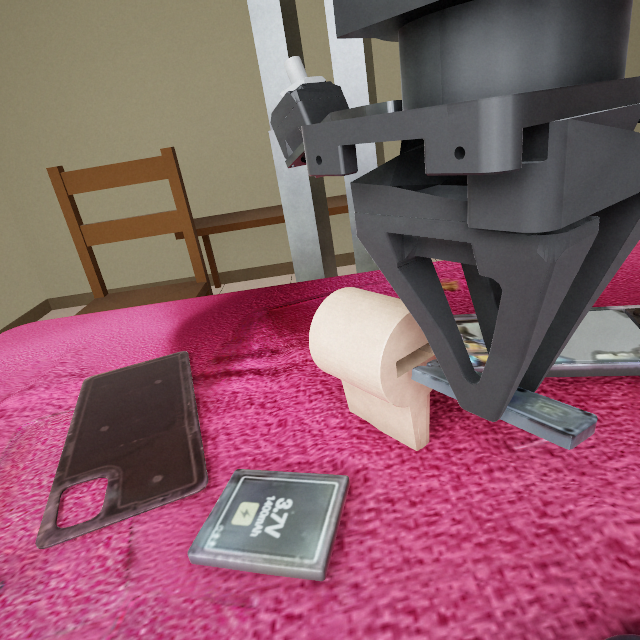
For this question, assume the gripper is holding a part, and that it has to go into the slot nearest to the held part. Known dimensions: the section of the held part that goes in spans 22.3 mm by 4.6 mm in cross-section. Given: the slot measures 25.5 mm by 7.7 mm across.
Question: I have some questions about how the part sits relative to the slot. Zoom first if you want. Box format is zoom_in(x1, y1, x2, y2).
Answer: zoom_in(340, 260, 640, 560)
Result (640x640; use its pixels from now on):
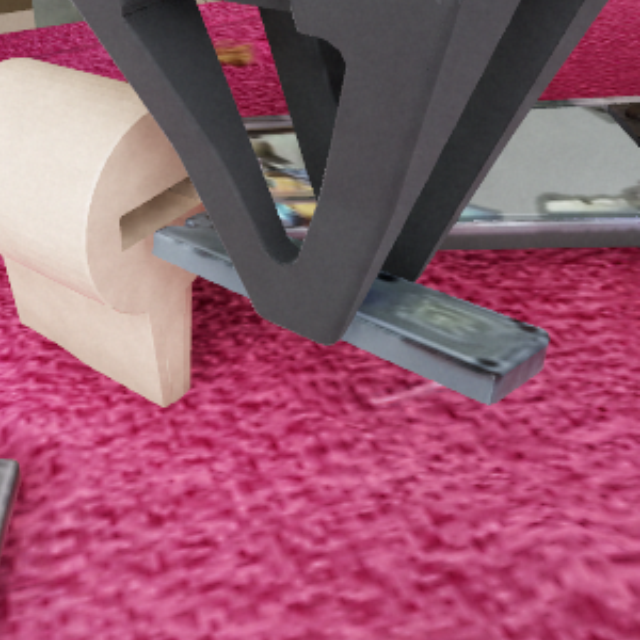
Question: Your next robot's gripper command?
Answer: Twist the part 13 degrees counterclockwise, as seen from its rear end. Shift the part 3 mm toward the top of the picture and 1 mm to the near side. Then push it straight in.
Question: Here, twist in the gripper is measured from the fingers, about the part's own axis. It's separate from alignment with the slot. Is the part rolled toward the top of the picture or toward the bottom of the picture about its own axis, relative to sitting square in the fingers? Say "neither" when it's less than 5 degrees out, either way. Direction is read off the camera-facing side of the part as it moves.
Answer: up
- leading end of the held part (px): x=179, y=228
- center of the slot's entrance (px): x=163, y=208
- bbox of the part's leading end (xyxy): [147, 208, 210, 249]
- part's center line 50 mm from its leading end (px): x=424, y=326
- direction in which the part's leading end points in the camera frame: [-0.62, -0.24, 0.75]
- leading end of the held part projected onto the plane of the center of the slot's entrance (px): x=163, y=222
